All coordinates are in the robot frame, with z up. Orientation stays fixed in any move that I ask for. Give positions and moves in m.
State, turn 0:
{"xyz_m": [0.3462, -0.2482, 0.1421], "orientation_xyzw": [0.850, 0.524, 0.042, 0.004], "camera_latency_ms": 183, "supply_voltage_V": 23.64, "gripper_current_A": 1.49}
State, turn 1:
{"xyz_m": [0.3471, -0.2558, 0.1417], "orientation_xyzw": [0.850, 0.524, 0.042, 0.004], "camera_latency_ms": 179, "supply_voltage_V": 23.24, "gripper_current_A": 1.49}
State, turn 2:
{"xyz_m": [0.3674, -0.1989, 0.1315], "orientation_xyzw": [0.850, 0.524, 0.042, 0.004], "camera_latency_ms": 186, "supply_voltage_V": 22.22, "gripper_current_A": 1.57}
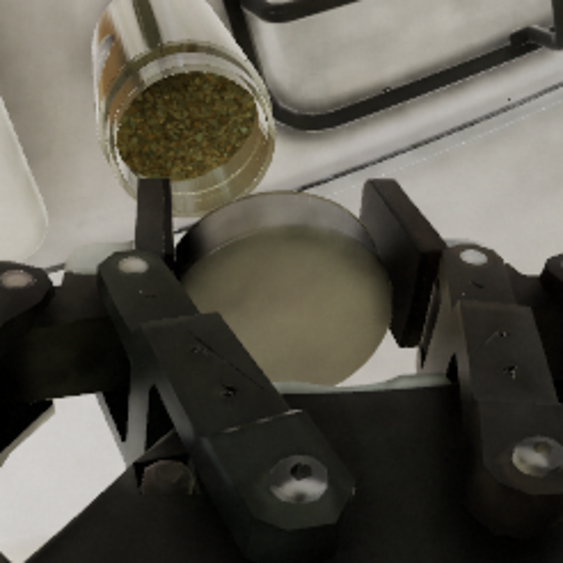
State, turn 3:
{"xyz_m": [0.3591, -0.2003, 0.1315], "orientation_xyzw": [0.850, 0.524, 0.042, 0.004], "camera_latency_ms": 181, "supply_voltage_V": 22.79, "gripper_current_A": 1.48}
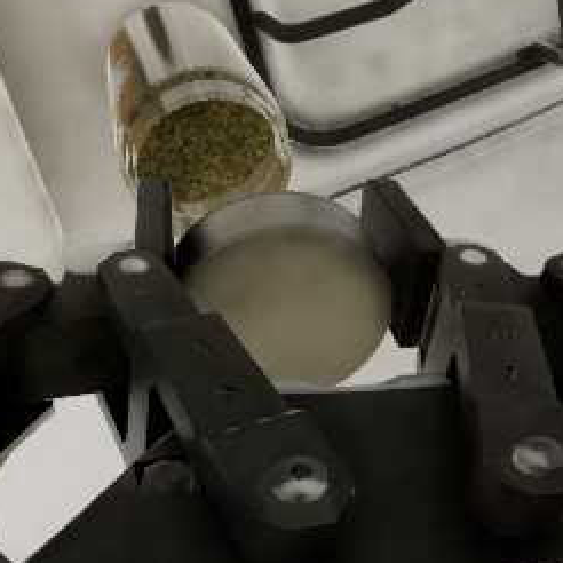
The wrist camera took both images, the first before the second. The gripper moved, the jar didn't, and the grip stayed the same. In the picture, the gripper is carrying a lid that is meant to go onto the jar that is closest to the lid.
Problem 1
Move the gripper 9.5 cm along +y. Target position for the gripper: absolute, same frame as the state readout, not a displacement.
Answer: [0.3591, -0.1053, 0.1315]
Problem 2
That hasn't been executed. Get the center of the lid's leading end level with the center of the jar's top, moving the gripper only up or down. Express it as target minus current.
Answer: [0.0000, 0.0000, -0.0343]
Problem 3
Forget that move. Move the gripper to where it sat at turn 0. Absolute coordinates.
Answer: [0.3462, -0.2482, 0.1421]
